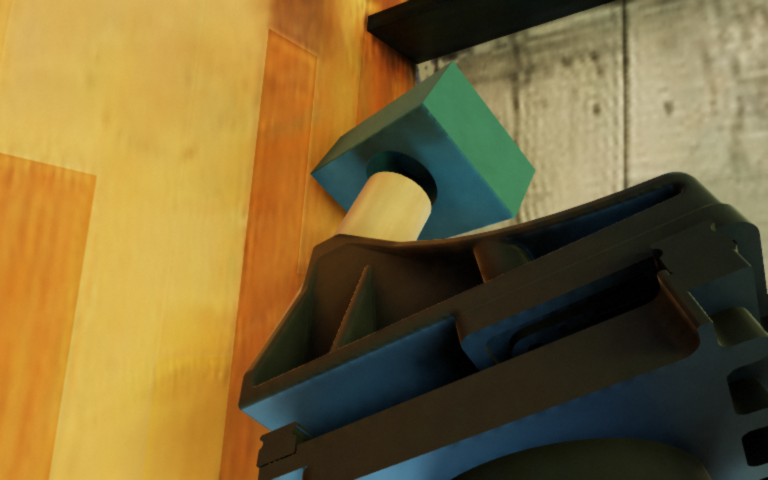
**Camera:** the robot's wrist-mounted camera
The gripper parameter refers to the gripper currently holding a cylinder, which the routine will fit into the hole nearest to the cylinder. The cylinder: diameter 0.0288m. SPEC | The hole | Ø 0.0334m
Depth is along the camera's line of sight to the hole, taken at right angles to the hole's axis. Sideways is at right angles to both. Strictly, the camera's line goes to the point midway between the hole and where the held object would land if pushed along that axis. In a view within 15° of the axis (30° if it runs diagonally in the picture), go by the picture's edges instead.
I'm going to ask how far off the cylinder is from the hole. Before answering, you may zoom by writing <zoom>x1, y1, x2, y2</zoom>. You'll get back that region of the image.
<zoom>340, 120, 500, 280</zoom>
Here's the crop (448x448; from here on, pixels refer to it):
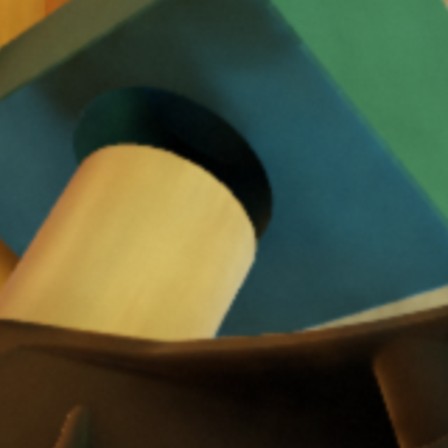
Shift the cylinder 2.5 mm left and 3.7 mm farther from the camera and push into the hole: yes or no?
No. Swing the cylinder's back end 2° left and 4° closer to the camera, pivoting on its leading end. Then make that move, and push it straight in.
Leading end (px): (166,214)
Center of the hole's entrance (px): (170,176)
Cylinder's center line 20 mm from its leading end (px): (107,316)
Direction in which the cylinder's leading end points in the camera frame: [0.42, -0.76, 0.50]
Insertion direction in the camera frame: [0.44, -0.70, 0.56]
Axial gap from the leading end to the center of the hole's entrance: 9.9 mm
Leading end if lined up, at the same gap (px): (143,218)
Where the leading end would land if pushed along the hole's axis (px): (193,171)
